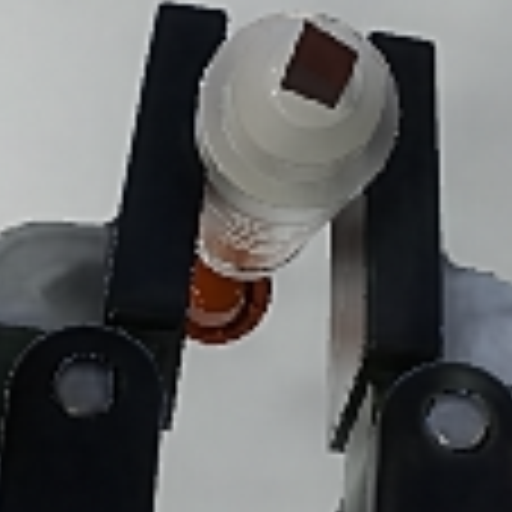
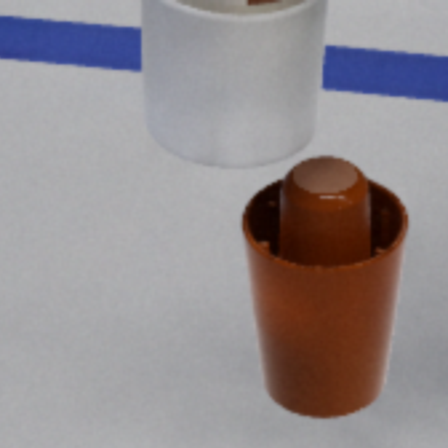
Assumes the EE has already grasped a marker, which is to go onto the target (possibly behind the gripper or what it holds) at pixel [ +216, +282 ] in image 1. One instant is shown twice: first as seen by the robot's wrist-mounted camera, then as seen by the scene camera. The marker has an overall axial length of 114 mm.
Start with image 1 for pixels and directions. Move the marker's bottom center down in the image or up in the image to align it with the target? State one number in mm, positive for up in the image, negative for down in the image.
-9.0
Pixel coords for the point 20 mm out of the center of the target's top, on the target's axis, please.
[223, 265]
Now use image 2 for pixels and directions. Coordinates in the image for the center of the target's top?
[325, 175]
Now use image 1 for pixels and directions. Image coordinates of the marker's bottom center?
[246, 219]
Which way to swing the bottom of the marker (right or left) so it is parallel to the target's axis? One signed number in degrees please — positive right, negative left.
-1.1
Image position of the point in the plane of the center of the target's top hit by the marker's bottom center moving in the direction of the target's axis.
[243, 225]
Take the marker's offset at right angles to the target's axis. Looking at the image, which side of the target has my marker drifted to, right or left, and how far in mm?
Right, 4.0 mm
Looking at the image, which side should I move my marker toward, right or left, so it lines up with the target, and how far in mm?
Left, 4.0 mm
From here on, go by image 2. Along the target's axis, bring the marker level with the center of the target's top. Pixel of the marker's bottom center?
[233, 166]
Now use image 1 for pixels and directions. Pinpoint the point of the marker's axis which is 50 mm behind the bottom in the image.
[267, 175]
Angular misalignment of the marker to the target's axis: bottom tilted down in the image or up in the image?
Up
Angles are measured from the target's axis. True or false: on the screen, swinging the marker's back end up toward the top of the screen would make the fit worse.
False
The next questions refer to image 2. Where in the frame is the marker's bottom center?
[230, 119]
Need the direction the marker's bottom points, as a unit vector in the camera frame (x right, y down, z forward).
[-0.06, 0.68, 0.73]
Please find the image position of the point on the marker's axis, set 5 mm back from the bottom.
[232, 75]
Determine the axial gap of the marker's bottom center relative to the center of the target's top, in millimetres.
5.7 mm
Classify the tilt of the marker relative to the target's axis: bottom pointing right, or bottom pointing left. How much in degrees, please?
Left, 4.0°
